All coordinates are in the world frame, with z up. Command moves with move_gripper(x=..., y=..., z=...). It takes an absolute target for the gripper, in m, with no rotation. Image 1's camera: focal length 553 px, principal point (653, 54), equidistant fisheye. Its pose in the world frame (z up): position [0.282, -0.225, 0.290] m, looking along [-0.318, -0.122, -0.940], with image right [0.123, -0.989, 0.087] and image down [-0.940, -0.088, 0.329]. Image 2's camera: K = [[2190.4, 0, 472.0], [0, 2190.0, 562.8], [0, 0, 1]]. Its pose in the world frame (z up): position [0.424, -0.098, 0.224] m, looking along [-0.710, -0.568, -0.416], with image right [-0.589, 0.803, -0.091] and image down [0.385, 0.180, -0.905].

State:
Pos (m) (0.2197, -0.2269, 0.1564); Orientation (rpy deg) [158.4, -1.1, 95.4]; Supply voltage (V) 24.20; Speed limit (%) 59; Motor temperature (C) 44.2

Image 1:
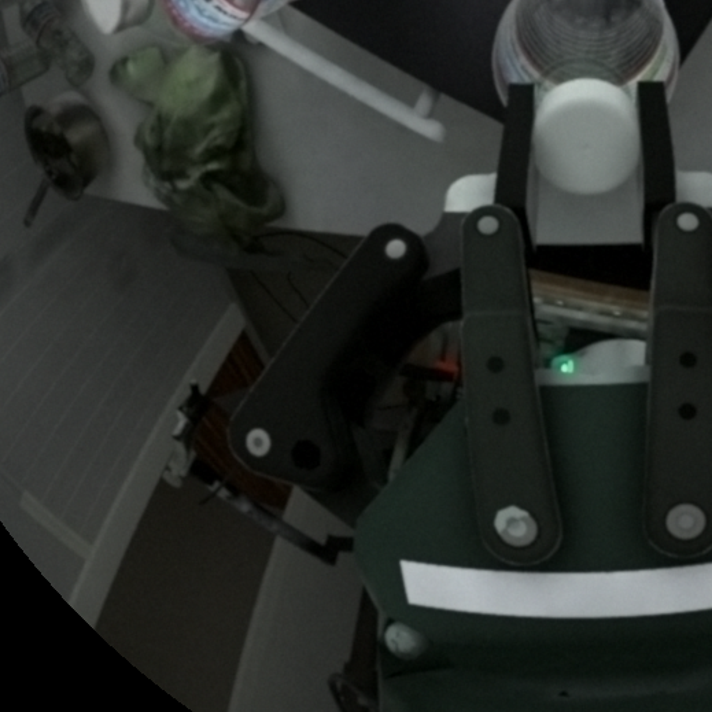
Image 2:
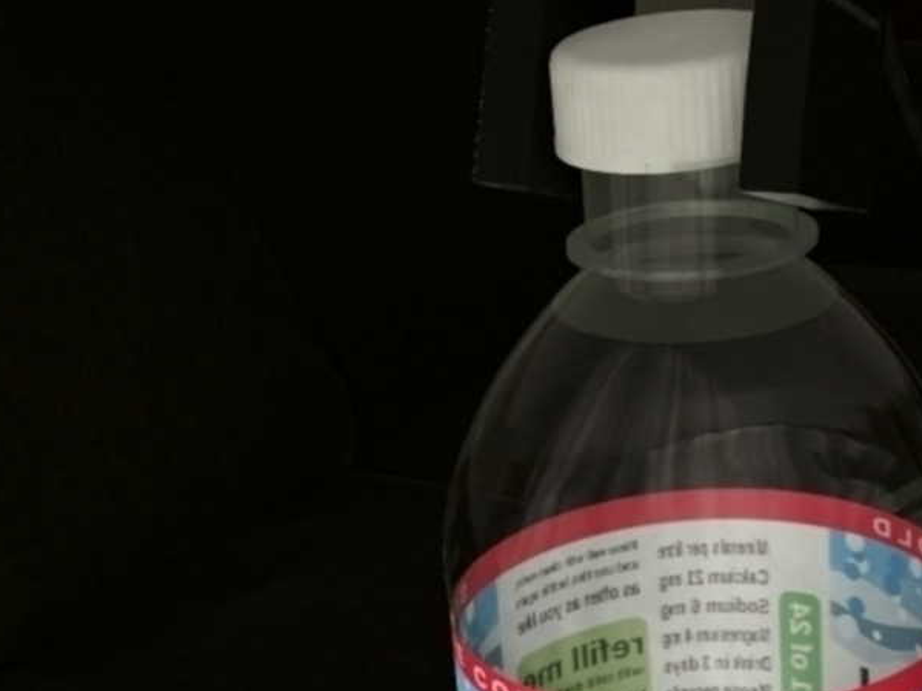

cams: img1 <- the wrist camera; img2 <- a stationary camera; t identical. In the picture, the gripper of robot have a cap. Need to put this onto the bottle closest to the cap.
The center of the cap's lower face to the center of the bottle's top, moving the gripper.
move_gripper(x=0.2212, y=-0.2249, z=0.1461)

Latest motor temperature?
44.2 C
